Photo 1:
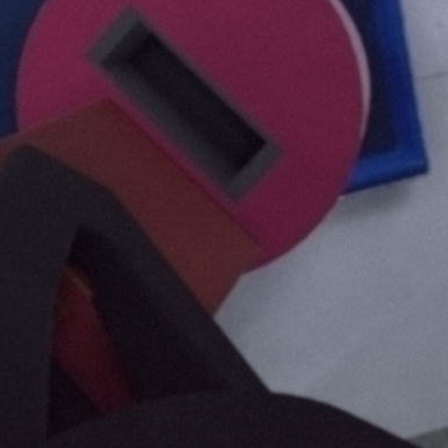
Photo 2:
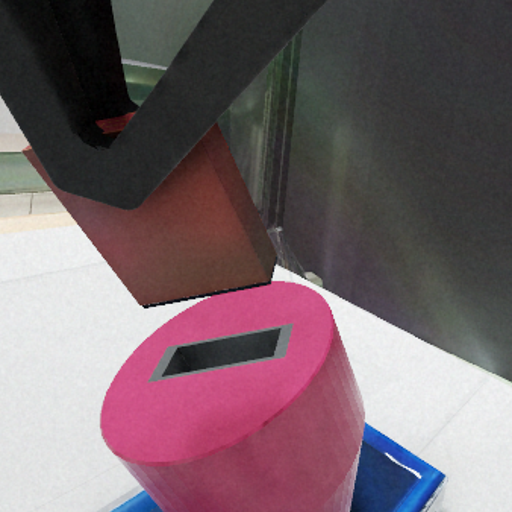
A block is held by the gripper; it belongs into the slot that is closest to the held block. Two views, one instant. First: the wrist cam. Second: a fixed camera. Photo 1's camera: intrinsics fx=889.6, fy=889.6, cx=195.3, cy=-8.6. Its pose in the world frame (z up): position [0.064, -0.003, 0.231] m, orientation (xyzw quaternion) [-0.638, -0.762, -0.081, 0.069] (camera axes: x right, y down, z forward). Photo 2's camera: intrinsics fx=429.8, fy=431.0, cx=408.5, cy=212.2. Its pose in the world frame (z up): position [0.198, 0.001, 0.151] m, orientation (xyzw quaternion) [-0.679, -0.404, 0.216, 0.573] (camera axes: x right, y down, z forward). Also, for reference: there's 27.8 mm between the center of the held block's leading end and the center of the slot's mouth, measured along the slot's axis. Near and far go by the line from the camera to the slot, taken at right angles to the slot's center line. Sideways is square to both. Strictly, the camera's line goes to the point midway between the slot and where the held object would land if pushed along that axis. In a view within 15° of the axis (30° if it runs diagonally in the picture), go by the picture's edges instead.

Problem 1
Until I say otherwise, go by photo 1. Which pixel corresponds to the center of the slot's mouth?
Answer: [181, 101]
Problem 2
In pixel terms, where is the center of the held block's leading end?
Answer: [163, 191]
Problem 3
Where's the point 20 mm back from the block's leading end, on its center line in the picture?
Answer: [115, 230]
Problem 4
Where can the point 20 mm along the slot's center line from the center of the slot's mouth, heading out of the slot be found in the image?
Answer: [153, 111]
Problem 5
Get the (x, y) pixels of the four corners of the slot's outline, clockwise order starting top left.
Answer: [138, 19], [267, 142], [226, 186], [100, 62]
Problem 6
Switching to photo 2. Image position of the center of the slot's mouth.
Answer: [223, 351]
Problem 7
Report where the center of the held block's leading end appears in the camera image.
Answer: [213, 282]
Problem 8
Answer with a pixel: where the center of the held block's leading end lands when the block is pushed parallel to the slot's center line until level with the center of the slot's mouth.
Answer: [253, 360]
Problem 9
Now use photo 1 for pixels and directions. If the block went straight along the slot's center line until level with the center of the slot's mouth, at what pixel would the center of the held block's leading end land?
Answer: [202, 164]
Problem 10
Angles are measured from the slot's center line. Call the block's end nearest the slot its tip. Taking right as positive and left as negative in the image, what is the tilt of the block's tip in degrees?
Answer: 4°
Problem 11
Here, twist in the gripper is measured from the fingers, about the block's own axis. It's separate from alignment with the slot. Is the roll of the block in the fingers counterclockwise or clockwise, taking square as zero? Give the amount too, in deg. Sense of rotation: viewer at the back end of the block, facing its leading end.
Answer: 1° counterclockwise
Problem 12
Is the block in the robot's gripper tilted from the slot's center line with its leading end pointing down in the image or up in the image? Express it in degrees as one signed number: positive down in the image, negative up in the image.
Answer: -4
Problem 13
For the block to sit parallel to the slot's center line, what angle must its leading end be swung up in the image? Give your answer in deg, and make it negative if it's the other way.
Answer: -4
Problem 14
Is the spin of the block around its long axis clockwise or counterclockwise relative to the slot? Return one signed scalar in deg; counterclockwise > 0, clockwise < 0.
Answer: 0
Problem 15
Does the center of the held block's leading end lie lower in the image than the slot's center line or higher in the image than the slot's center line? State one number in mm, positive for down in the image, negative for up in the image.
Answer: 11.3
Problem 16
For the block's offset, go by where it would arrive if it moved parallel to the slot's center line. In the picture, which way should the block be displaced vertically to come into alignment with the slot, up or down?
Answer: Up
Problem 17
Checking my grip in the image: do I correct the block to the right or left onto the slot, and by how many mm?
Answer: Left, 3.8 mm
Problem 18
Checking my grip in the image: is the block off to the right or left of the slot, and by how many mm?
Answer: Right, 3.8 mm
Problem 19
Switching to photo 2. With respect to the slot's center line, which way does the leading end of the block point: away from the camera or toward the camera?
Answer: away
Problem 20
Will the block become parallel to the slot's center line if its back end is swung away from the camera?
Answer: yes
